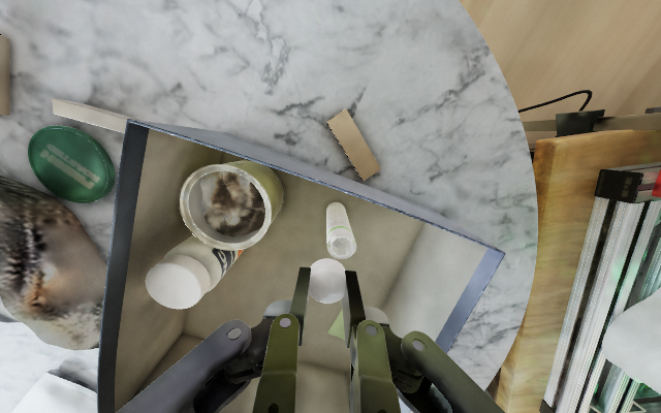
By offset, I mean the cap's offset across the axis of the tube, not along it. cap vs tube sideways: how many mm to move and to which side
12.1 mm, right
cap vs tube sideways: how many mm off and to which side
12.1 mm, left
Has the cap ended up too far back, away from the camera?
Yes
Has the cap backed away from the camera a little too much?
Yes
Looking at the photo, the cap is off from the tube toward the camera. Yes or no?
No
